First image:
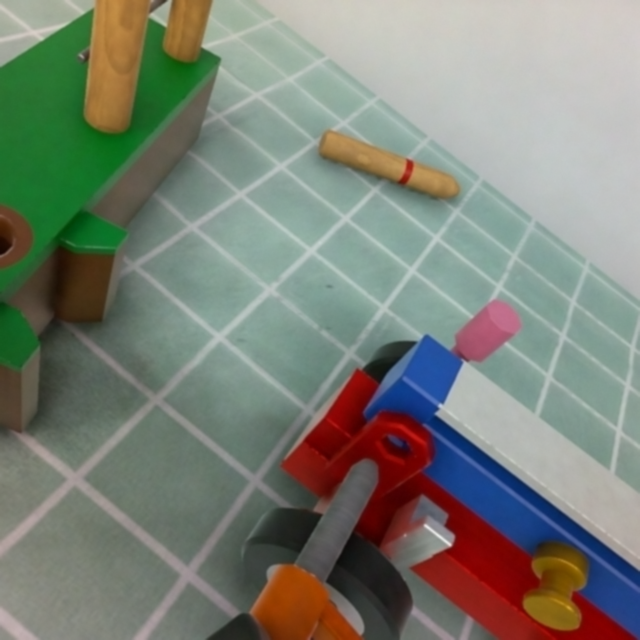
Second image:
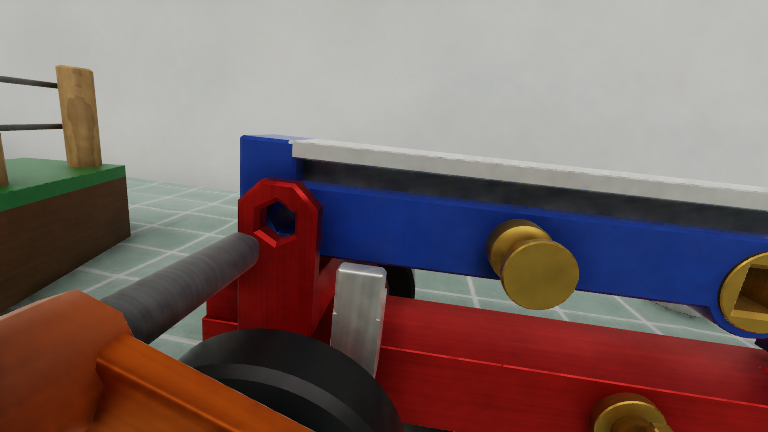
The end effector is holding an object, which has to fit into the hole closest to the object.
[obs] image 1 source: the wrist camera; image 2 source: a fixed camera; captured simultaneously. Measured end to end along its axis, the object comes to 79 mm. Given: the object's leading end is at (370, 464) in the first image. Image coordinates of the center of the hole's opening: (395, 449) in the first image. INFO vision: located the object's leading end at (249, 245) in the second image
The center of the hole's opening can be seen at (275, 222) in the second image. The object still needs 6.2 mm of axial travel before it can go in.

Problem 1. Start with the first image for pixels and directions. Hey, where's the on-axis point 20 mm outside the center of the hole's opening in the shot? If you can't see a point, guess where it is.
(365, 507)
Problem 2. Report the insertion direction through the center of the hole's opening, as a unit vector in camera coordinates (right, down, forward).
[0.47, -0.56, 0.68]
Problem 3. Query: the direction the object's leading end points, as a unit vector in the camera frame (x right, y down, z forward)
[0.47, -0.55, 0.69]
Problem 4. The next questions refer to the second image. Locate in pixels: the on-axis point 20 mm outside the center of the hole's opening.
(229, 252)
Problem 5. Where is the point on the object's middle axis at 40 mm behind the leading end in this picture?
(62, 360)
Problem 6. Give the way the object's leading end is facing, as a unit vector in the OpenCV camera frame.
[0.11, -0.22, 0.97]
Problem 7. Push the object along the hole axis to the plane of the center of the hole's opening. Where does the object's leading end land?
(262, 236)
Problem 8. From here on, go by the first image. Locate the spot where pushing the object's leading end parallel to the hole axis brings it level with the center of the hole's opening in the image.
(379, 447)
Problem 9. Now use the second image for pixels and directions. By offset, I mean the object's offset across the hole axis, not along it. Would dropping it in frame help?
No
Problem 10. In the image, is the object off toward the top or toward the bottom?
Bottom
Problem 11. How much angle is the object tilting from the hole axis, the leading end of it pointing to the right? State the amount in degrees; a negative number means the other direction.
0.6
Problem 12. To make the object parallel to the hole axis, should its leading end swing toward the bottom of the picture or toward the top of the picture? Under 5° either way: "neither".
neither
